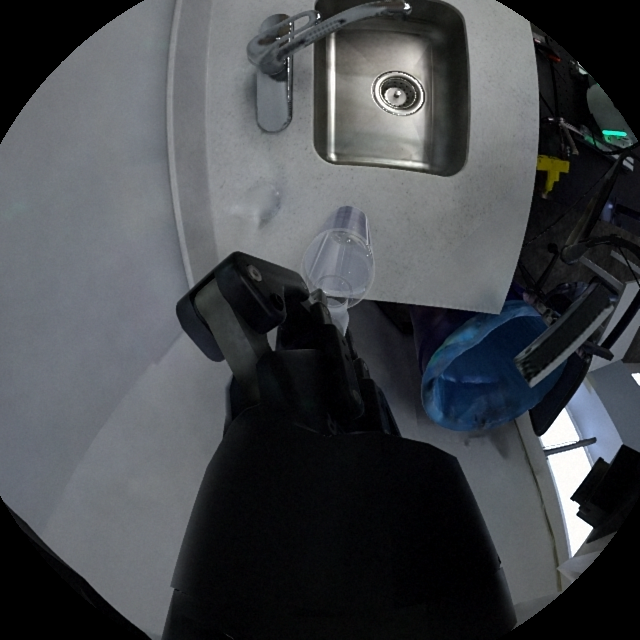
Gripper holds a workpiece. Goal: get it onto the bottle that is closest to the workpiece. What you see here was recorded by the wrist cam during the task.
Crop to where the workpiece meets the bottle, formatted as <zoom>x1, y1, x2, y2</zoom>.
<zoom>280, 250, 380, 350</zoom>
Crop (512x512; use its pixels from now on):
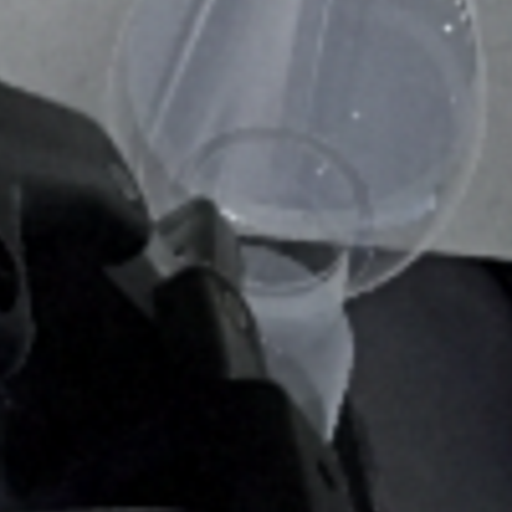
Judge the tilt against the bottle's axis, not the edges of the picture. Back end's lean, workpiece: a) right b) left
b
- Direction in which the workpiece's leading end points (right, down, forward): [0.26, -0.56, 0.79]
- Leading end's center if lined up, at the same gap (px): (242, 339)
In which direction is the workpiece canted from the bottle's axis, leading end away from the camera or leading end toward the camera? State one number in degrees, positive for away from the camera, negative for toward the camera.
-3
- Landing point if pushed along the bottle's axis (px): (269, 227)
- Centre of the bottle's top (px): (268, 227)
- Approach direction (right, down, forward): [0.15, -0.55, 0.82]
